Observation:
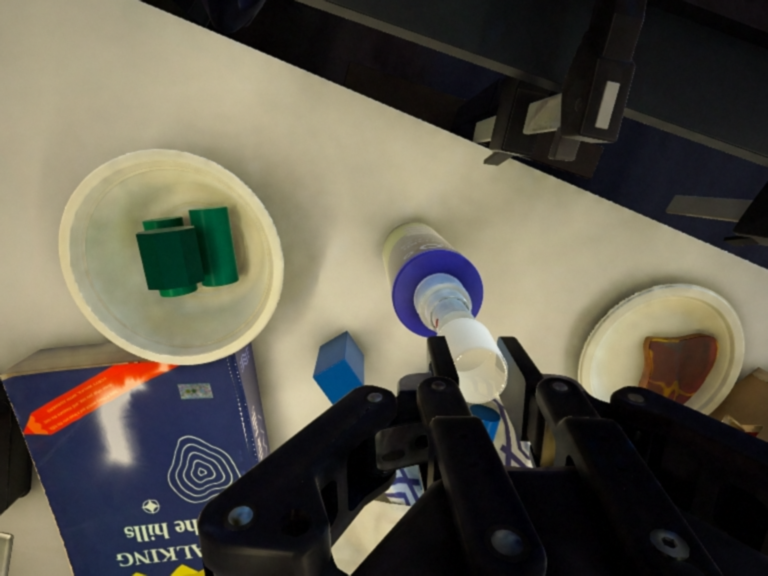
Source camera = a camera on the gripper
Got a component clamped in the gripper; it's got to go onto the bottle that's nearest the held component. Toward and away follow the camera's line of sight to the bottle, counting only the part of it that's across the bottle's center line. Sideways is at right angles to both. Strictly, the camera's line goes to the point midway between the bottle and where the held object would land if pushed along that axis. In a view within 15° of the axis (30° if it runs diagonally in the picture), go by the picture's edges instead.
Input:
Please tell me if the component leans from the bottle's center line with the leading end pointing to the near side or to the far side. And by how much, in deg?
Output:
5 deg to the far side
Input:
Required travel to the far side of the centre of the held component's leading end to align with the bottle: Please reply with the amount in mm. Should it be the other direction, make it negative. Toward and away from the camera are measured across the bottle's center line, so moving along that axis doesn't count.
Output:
-4.1
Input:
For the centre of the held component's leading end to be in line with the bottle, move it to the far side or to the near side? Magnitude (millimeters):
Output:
4.1 mm to the near side
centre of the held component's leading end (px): [463, 346]
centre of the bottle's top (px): [458, 329]
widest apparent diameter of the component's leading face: 59 px
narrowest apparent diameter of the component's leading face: 55 px
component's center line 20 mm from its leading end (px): [472, 363]
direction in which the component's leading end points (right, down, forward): [0.01, -0.20, 0.98]
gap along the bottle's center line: 8.6 mm
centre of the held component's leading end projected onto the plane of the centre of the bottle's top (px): [459, 338]
